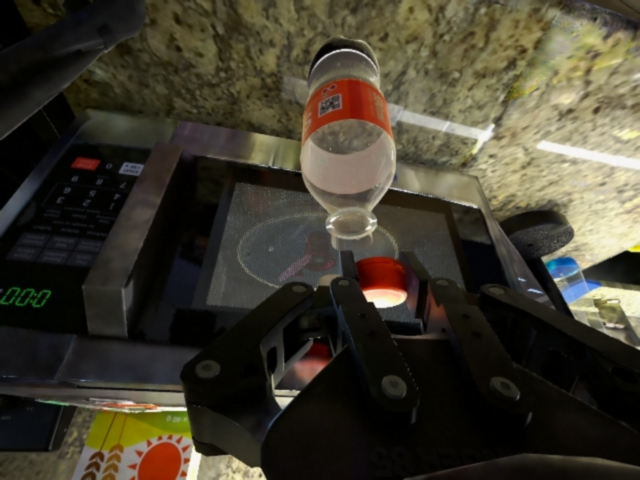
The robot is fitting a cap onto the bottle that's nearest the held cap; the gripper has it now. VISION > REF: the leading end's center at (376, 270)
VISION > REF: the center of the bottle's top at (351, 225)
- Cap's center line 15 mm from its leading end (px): (378, 295)
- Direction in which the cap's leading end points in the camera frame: [0.03, -0.84, 0.54]
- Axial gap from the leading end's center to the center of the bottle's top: 35.9 mm
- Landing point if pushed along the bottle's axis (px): (371, 218)
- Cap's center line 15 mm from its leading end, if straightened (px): (379, 295)
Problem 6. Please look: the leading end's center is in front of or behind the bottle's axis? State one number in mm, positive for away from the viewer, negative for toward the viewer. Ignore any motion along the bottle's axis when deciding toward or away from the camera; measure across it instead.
-5.8
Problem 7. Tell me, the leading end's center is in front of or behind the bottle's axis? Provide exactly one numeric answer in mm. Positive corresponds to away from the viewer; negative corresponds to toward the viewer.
-5.8
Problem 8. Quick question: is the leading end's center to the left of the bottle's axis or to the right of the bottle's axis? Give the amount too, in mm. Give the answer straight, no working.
Right, 13.0 mm
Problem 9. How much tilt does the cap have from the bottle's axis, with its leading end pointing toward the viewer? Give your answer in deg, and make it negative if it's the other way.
0
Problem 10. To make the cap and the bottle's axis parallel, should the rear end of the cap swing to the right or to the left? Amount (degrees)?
Right, 1 degree
